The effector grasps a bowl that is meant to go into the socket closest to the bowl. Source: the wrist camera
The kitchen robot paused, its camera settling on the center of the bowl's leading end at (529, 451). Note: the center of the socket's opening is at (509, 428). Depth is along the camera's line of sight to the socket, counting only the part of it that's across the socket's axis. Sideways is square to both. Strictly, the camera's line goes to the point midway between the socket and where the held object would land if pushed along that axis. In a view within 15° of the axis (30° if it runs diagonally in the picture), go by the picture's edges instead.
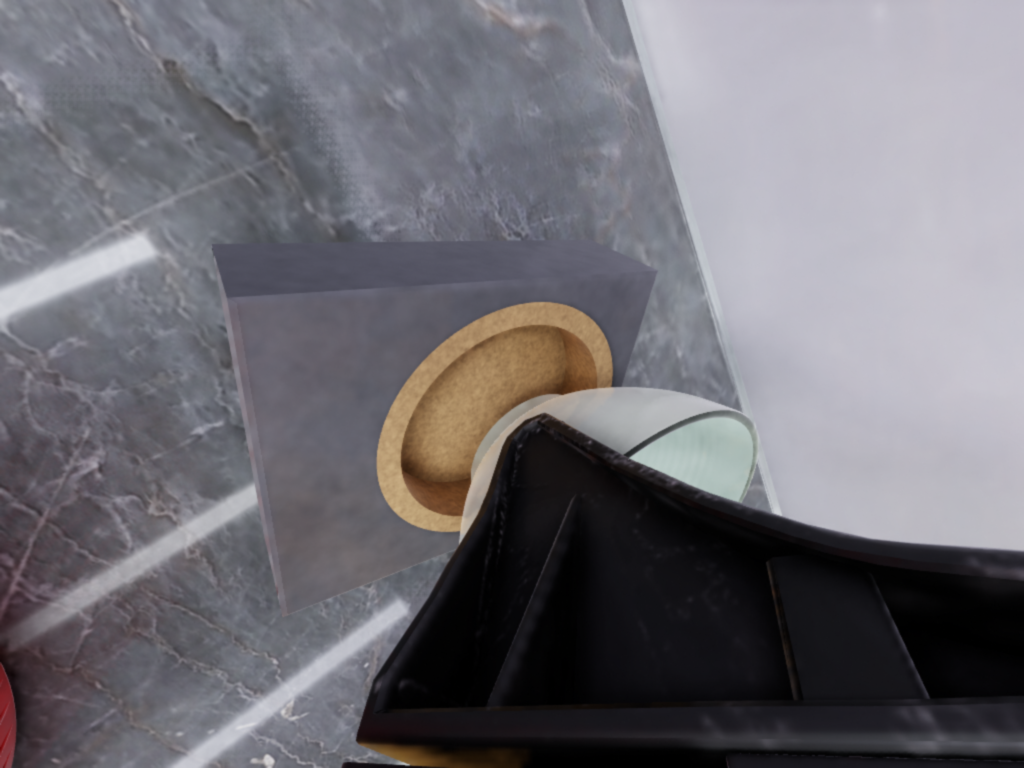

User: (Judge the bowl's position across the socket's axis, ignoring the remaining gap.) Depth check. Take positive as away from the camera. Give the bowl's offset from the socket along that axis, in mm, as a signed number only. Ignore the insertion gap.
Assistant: +17

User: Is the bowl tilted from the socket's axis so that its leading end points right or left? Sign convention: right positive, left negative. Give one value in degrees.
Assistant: 0

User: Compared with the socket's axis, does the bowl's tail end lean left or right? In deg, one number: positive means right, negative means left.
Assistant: 0
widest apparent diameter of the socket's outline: 230 px
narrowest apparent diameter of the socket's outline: 148 px
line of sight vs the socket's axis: 50°
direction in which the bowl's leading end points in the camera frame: [-0.53, -0.50, 0.69]
